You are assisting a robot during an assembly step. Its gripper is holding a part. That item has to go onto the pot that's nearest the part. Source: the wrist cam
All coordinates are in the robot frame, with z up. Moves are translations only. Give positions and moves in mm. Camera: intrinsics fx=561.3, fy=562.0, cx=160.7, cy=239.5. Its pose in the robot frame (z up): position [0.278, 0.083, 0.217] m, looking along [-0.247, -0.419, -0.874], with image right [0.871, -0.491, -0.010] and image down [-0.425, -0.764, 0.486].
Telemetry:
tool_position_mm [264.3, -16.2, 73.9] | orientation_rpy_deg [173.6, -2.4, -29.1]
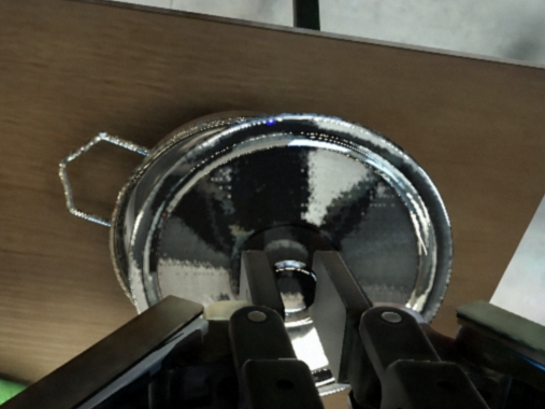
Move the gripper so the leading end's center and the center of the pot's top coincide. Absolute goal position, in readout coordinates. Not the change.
[250.7, -21.5, 37.6]
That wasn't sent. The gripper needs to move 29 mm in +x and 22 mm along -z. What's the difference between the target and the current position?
[29.0, 0.0, -22.0]
